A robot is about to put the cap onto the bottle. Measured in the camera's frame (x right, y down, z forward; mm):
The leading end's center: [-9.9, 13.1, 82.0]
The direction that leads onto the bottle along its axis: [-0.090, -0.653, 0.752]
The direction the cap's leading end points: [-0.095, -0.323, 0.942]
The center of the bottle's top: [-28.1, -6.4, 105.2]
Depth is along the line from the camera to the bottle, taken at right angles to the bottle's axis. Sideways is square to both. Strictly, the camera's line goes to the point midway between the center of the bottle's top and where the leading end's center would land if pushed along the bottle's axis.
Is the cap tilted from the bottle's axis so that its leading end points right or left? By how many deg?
4° right
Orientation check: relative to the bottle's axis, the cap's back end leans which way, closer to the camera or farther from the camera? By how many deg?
22° closer
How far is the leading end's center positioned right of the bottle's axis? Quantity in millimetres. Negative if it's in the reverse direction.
15.0
